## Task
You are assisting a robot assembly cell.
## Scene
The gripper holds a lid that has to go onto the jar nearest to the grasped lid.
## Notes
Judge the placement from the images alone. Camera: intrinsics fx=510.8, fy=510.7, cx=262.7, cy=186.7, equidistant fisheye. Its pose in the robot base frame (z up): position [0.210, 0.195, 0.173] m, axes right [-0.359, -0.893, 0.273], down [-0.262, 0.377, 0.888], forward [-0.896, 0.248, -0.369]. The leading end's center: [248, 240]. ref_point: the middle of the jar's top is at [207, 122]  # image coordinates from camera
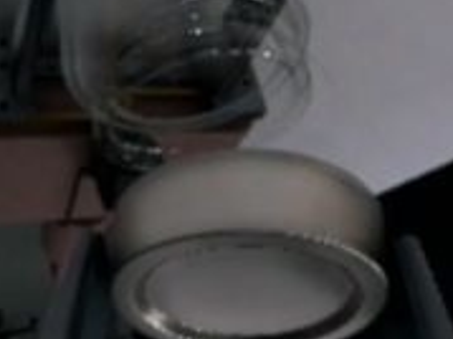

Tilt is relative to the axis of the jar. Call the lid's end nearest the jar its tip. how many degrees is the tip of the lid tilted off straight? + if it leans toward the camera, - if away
-18°
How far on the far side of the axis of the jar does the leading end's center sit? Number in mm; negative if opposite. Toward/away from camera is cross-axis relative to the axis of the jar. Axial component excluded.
+12.1
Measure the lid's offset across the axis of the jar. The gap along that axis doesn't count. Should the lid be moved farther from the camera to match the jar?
No
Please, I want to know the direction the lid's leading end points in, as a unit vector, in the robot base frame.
[-0.36, -0.12, -0.93]
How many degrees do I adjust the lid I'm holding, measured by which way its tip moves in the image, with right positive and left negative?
-13°
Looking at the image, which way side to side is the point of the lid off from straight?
Right
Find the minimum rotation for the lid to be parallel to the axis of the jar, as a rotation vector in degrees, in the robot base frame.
[7, -21, 0]
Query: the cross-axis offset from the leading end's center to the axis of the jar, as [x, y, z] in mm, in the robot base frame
[12.2, -2.0, 0.0]
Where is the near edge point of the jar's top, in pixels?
[188, 55]
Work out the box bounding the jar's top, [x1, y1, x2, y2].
[96, 49, 313, 175]
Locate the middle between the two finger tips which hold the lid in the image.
[248, 264]
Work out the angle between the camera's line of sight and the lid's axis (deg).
57
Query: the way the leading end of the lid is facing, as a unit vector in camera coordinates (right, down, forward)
[-0.02, -0.78, 0.63]
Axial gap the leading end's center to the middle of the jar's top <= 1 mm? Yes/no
No
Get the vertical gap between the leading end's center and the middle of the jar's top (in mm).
31.8
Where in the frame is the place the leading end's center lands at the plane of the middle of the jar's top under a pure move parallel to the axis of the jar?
[219, 140]
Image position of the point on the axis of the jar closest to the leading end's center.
[236, 229]
